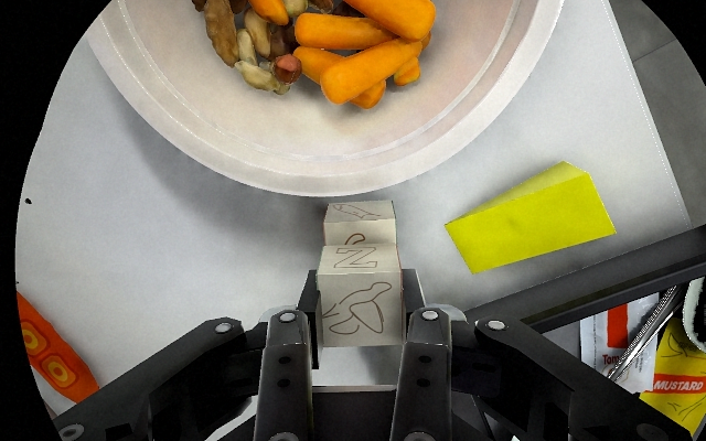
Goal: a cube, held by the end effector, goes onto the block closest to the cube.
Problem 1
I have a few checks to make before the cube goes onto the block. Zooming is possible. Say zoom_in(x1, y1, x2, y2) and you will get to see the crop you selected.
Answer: zoom_in(260, 180, 450, 370)
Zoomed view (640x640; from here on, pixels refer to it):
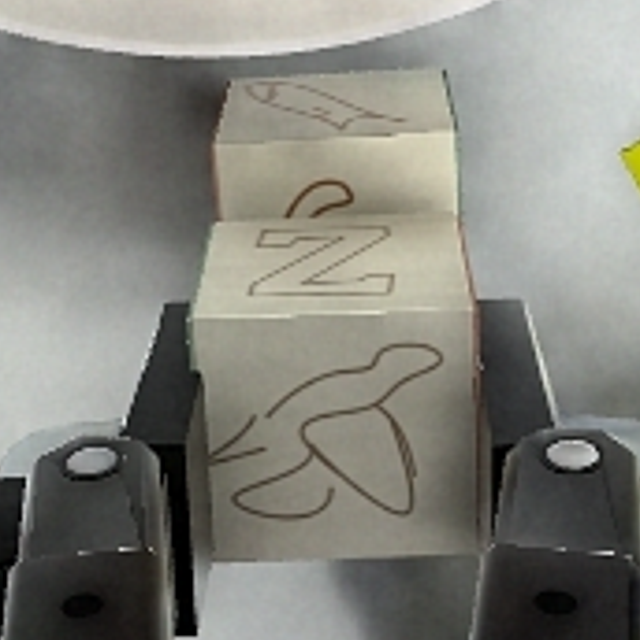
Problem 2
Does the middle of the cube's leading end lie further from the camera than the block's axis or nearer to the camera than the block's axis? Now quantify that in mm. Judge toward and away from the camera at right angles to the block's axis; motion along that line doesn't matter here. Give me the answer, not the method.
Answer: further, 9.2 mm
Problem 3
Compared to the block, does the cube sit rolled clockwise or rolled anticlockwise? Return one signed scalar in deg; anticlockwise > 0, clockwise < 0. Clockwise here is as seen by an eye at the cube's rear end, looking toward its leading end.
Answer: -1
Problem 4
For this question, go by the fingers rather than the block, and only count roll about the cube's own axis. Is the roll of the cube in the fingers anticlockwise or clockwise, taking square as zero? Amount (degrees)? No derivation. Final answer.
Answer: anticlockwise, 1°
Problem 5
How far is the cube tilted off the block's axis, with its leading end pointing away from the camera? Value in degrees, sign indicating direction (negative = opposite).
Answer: 0
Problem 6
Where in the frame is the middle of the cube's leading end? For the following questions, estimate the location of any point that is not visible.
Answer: [340, 326]
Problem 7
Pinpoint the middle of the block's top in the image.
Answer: [341, 249]
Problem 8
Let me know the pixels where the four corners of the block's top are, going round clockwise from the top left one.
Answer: [207, 143], [460, 129], [469, 351], [228, 364]
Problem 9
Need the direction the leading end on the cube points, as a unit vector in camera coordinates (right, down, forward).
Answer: [0.02, -0.30, 0.95]
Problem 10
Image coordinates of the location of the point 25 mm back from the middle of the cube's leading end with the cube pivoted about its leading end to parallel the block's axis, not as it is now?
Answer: [339, 421]
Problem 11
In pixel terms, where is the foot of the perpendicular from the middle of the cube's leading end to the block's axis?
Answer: [341, 257]
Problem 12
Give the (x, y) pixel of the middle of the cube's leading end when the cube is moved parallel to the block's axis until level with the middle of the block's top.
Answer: [340, 317]
